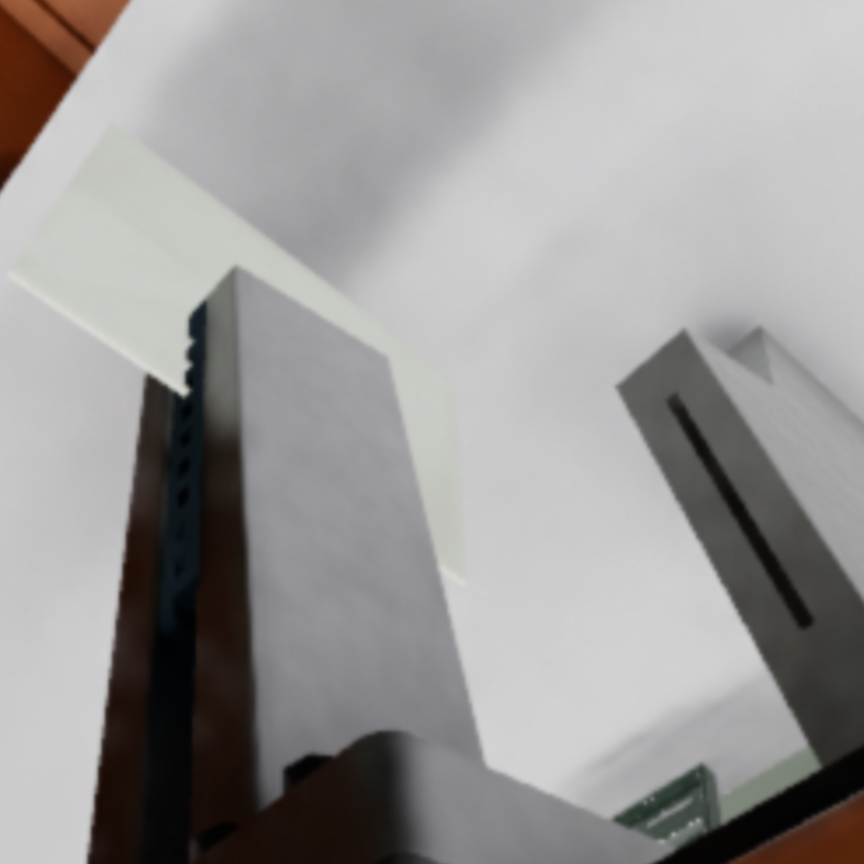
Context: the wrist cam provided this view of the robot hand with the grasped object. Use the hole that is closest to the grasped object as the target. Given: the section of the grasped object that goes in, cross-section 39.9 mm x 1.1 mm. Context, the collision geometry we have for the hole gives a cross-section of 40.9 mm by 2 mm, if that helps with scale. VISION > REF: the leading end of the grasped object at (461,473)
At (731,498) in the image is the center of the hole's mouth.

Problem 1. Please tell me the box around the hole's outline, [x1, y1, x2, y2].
[665, 391, 815, 631]

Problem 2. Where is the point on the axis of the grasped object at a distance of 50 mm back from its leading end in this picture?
(152,248)

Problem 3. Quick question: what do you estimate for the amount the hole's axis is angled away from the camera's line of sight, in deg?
38°

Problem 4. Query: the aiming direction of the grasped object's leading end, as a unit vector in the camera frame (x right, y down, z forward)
[0.78, 0.58, 0.24]

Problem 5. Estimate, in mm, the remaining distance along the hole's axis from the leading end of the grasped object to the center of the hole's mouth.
32.9 mm

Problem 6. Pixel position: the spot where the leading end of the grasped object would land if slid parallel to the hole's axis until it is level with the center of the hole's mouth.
(620,552)

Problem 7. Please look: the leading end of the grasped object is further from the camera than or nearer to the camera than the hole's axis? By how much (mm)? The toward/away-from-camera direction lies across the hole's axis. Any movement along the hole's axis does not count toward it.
further, 12.5 mm

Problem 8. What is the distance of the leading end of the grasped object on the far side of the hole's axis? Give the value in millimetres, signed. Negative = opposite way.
12.5

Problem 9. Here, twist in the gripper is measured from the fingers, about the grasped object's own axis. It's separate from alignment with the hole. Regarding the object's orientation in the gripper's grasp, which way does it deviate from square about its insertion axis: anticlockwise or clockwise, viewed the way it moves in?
Clockwise

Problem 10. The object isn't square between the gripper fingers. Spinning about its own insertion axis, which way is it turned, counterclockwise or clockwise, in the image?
clockwise

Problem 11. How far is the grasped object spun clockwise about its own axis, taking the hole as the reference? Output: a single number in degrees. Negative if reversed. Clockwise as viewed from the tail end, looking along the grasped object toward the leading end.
3

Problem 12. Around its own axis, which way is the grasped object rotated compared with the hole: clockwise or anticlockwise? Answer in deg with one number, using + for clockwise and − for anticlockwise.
3

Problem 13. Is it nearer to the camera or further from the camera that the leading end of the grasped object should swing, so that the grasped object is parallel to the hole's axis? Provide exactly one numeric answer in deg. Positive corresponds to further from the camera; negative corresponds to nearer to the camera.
13

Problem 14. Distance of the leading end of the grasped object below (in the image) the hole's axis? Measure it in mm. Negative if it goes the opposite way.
14.1

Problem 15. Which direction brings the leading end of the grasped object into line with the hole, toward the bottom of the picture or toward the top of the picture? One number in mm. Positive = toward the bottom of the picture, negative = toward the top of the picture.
-14.1

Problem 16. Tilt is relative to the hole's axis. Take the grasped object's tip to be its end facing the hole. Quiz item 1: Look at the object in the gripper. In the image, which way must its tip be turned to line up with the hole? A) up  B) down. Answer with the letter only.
A

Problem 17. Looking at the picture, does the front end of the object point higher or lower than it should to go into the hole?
lower
